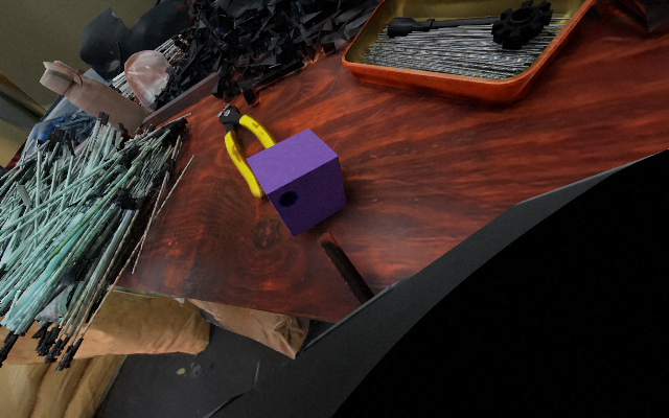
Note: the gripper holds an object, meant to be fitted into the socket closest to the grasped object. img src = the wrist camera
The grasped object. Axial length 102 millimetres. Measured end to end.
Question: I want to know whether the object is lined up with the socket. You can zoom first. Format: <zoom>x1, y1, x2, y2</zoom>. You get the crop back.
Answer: <zoom>230, 170, 370, 310</zoom>
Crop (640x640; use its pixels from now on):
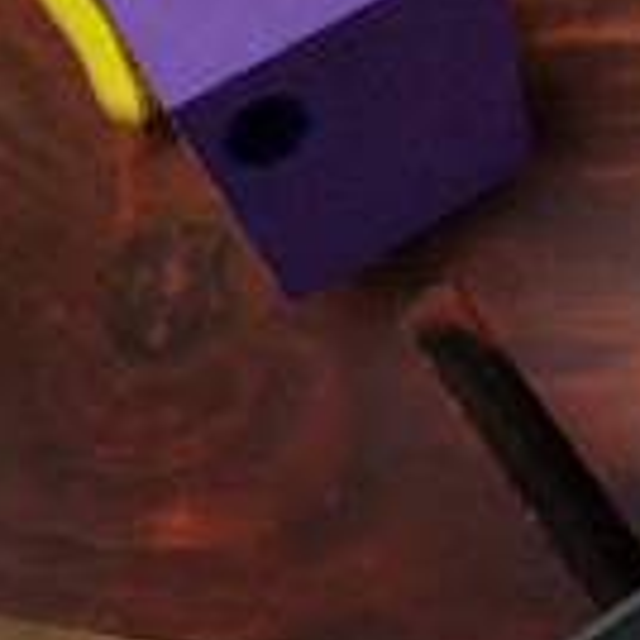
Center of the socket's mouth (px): (267, 131)
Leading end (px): (425, 298)
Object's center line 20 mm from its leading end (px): (530, 450)
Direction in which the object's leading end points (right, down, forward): [-0.57, -0.75, 0.34]
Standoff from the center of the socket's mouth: 27.7 mm
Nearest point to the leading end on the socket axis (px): (372, 291)
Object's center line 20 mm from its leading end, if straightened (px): (523, 439)
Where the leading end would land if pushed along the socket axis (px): (319, 145)
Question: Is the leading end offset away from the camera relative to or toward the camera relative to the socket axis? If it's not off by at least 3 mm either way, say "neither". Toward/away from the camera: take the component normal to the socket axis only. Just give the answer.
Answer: Away
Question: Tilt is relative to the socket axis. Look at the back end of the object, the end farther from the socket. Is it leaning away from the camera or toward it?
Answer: Away
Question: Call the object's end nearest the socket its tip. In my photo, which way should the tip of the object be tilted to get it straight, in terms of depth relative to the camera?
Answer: Away from the camera
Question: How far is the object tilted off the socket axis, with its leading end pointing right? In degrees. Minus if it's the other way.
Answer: -0.2
